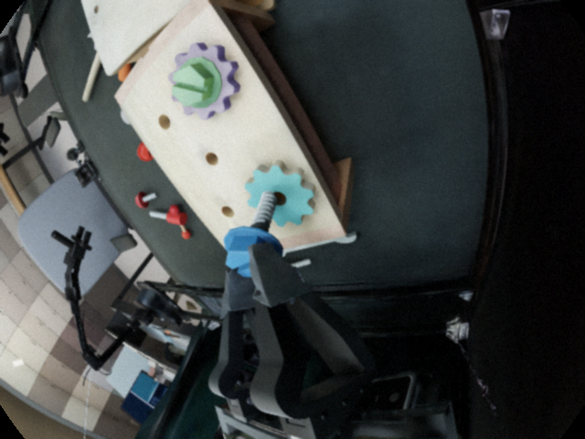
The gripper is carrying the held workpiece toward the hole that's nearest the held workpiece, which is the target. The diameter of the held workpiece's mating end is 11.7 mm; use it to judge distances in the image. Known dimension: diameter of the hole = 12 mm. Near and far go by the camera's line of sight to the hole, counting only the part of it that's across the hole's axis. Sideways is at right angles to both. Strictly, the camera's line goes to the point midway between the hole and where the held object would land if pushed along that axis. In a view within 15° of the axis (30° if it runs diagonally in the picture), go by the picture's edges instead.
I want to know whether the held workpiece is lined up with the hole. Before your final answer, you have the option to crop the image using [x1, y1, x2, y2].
[230, 150, 330, 250]
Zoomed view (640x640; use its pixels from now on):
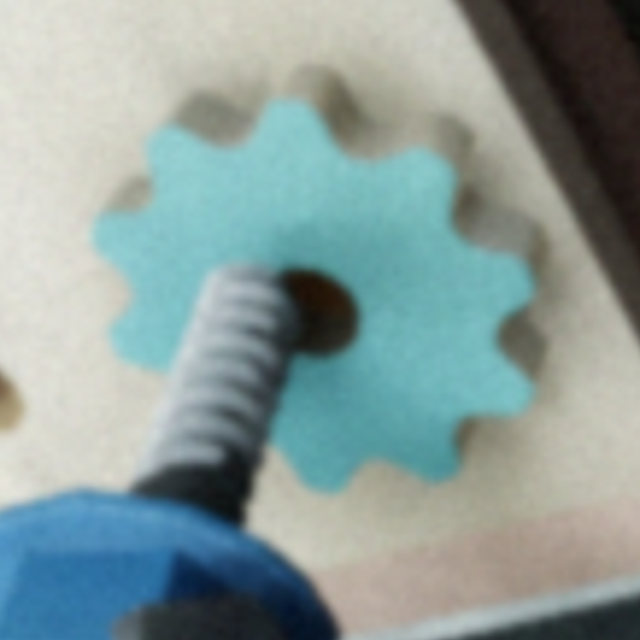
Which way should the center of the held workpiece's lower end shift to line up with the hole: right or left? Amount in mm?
right, 6.5 mm
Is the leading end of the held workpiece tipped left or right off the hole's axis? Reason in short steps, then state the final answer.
Leading end at [249, 297]
30 mm back along its center line: [183, 496]
If it were straight, that would be at [146, 474]
The difference has a component of 43.1 px right
At about 10.54 px/mm, that's 43.1 / 10.54 = 4.1 mm
Its tail end leans asin(4.1 / 30) = 8° that way, so its leading end points left
So: left
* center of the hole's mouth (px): [308, 313]
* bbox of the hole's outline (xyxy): [257, 268, 360, 357]
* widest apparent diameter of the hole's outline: 107 px
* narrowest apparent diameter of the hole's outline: 82 px
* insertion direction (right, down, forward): [0.26, -0.63, 0.74]
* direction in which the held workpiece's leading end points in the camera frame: [0.14, -0.70, 0.70]
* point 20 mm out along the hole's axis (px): [249, 424]
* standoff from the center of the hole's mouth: 4.3 mm
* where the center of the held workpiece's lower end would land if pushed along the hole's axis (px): [262, 276]
